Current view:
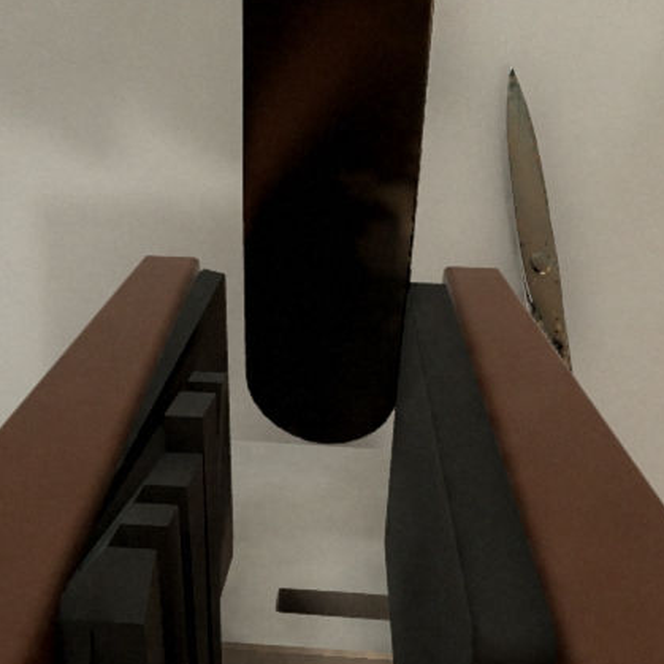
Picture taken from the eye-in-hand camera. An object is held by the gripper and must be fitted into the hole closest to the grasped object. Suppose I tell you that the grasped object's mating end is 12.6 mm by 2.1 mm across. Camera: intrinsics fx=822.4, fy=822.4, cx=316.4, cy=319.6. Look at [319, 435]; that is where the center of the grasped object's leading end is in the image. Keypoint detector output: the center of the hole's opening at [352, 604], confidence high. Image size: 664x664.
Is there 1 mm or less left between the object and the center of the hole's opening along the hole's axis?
no
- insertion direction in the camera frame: [-0.04, 0.94, 0.33]
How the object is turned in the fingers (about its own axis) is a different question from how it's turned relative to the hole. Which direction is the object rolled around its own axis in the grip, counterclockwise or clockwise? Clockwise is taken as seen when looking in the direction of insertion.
clockwise
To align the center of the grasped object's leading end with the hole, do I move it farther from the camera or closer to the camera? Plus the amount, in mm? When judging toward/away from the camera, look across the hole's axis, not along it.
farther, 0.3 mm
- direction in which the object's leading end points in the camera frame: [-0.03, 0.84, 0.55]
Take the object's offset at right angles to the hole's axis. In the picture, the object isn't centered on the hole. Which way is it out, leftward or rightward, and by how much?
Leftward, 3.7 mm
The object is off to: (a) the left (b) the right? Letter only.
a
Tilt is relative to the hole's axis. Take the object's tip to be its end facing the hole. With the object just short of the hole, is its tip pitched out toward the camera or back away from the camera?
Back away from the camera
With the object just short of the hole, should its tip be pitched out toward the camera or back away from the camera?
Out toward the camera
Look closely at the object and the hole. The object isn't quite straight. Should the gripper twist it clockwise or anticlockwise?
anticlockwise
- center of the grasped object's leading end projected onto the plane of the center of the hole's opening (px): [312, 603]
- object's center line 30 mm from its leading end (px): [335, 86]
